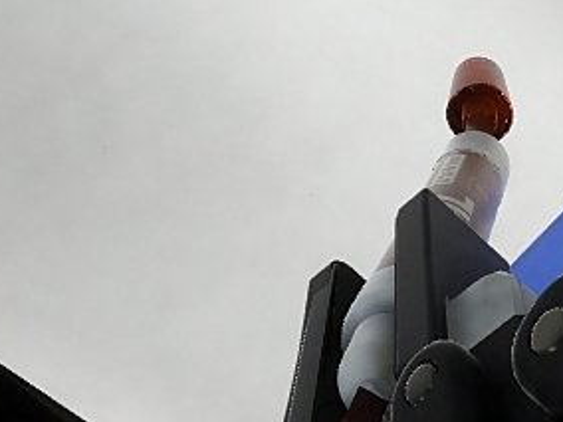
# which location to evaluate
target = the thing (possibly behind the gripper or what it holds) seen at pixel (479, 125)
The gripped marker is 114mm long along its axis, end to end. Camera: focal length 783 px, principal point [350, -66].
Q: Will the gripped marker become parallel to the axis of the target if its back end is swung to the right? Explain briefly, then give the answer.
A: Leading end at [475, 164]
50 mm back along its center line: [442, 240]
If it were straight, that would be at [477, 298]
The difference has a component of 34.2 px to the left
At about 5.05 px/mm, that's 34.2 / 5.05 = 6.8 mm
Its back end leans asin(6.8 / 50) = 8° that way, so its leading end points to the right
So: Yes
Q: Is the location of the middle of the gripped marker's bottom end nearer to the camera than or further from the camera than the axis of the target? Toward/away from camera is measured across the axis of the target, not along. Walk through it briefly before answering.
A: Leading end at [475, 164], target at [479, 125]
Gap along the axis ≈ 5.1 mm
Pushed straight on, it lands at [475, 153]
Its miss has a component of 28.5 px further from the camera
Scale that way ≈ 3.38 px/mm
Offset = 28.5 / 3.38 = 8.4 mm
So: Further
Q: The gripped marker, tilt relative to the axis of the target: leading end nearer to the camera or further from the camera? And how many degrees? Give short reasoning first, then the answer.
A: Leading end at [475, 164]
50 mm back along its center line: [442, 240]
If it were straight, that would be at [477, 298]
The difference has a component of 49.8 px nearer to the camera
At about 4.28 px/mm, that's 49.8 / 4.28 = 11.6 mm
Its back end leans asin(11.6 / 50) = 13° that way, so its leading end points further from the camera
So: 13 degrees further
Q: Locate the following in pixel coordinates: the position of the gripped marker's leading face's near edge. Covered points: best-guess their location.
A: [476, 130]
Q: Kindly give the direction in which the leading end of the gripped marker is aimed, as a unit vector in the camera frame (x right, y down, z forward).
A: [0.29, -0.03, 0.96]
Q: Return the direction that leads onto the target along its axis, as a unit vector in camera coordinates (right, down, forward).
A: [0.15, -0.26, 0.95]
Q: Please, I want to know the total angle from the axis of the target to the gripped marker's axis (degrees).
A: 16
